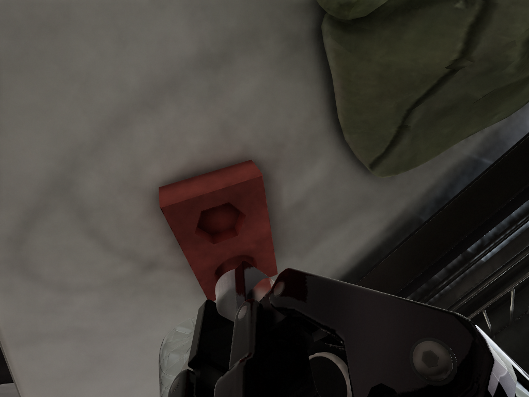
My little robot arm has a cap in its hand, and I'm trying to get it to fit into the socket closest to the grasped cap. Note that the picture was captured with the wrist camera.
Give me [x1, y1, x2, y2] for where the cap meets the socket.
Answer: [190, 240, 290, 340]
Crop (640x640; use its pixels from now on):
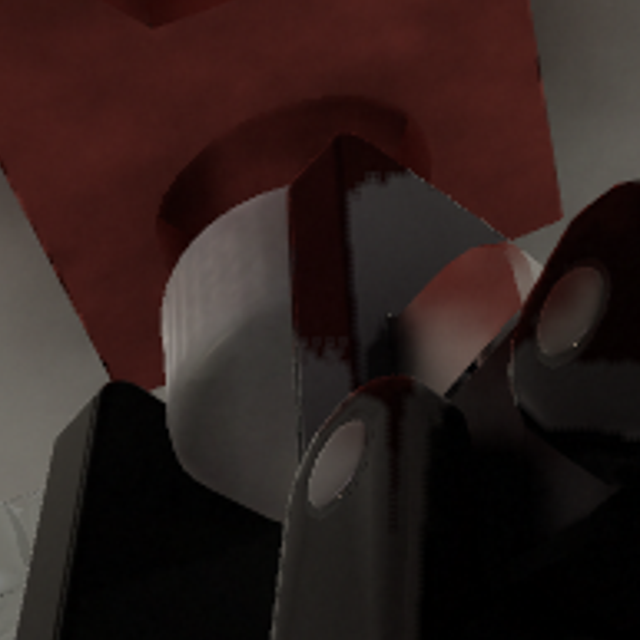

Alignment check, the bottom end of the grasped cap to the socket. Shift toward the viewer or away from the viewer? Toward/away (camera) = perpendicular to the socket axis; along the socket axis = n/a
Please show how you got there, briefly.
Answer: Leading end at (313, 305), socket at (298, 201)
Gap along the axis ≈ 15.5 mm
Pushed straight in, it lands at (270, 177)
Its miss has a component of 32.1 px toward the viewer
Scale that way ≈ 6.3 px/mm
Offset = 32.1 / 6.3 = 5.1 mm
Answer: away

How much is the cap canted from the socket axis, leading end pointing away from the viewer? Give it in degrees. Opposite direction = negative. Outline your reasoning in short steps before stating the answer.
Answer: If it were straight, the cap would be seen about 56° from end-on
It's seen about 42° from end-on
Its tail end leans 56 - 42 = 14° toward the viewer, so its leading end points away from the viewer
Answer: 14

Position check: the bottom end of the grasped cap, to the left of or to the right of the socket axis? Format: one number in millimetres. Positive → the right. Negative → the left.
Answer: -1.8

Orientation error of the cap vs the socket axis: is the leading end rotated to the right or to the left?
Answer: right

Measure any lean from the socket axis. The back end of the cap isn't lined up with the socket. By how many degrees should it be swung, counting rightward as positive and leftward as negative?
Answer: +7°

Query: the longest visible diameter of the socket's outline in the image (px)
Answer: 292

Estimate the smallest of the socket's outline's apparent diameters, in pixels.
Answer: 179

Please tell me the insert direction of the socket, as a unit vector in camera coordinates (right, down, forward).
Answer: [-0.36, -0.54, 0.76]

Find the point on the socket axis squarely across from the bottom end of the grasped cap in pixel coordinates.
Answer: (342, 328)
